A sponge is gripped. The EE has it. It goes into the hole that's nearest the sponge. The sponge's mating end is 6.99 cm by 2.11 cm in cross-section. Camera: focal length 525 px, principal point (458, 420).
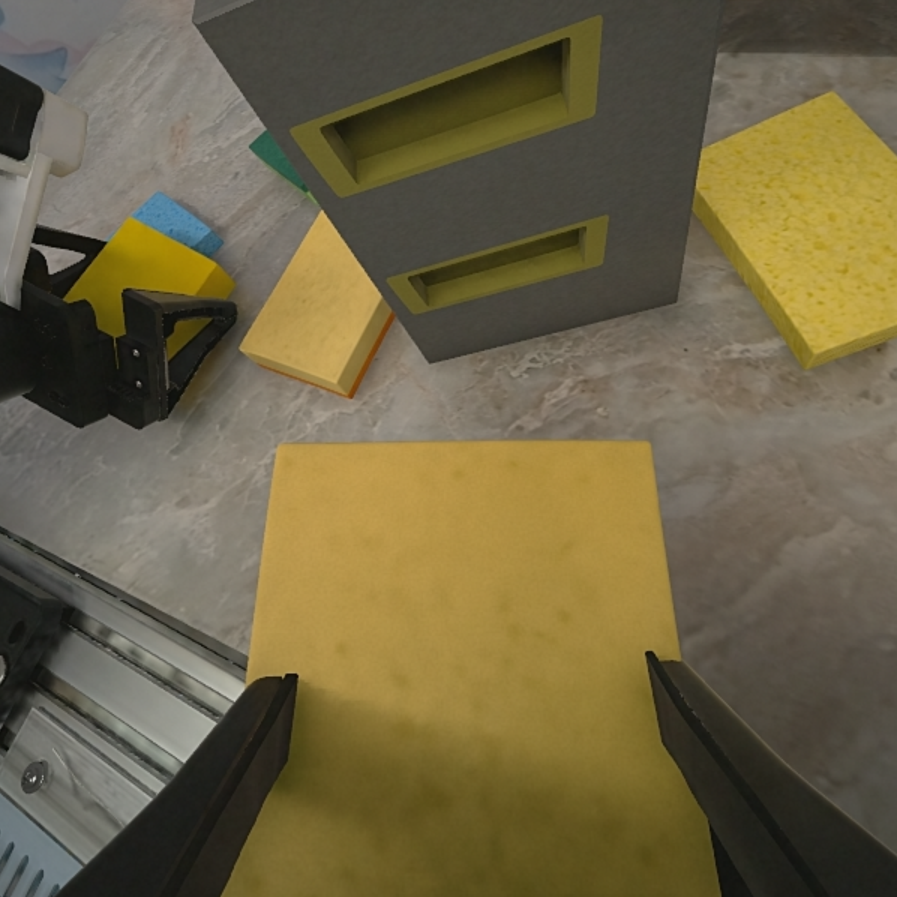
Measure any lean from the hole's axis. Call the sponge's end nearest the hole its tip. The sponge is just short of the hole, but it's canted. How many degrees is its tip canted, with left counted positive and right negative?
-5.5°
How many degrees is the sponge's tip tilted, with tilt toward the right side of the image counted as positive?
5.5°
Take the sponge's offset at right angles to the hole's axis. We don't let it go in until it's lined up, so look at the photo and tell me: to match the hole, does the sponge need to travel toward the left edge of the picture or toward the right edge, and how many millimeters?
Toward the right edge, 8 mm
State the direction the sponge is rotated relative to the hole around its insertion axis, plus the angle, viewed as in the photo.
clockwise, 15.8°
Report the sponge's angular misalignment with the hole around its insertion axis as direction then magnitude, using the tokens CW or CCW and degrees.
CW 15.8
